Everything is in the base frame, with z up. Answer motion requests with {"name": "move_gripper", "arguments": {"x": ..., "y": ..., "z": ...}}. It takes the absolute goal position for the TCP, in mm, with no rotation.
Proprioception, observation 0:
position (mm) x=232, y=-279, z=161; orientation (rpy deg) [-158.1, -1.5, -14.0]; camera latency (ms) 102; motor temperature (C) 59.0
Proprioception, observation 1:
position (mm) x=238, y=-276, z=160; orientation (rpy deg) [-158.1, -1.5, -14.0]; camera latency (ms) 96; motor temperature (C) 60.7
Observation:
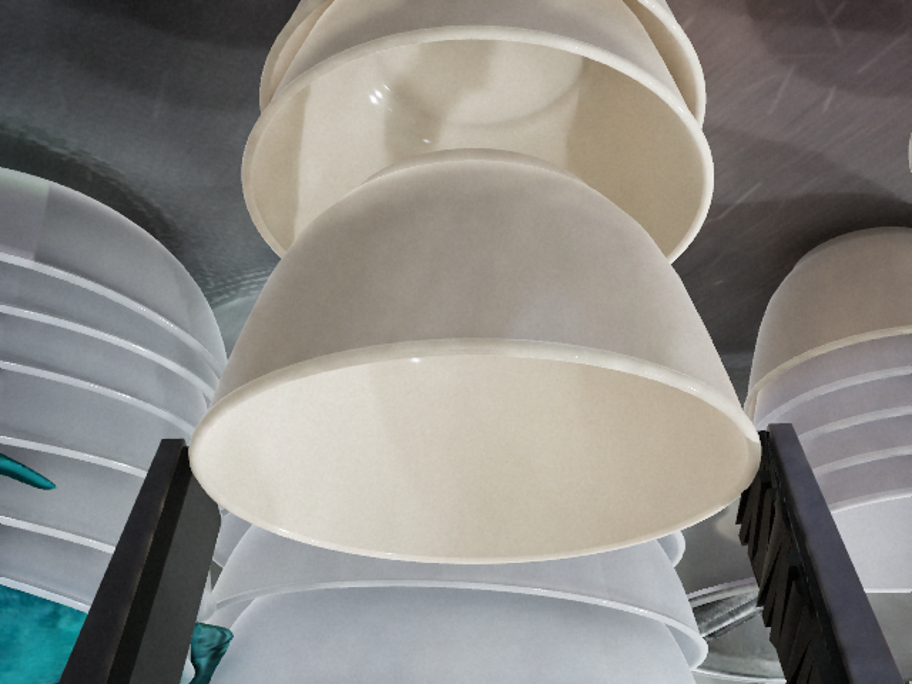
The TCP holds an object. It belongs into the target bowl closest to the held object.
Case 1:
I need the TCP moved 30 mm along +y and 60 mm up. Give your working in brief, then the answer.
Now at x=238, y=-276, z=160
Move by x=0, y=30, z=60
x: 238 + 0 = 238
y: -276 + 30 = -246
z: 160 + 60 = 220
Final answer: {"name": "move_gripper", "arguments": {"x": 238, "y": -246, "z": 220}}
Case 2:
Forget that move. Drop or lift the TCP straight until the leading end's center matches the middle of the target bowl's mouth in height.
{"name": "move_gripper", "arguments": {"x": 238, "y": -276, "z": 150}}
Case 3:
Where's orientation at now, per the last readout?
[-158.1, -1.5, -14.0]
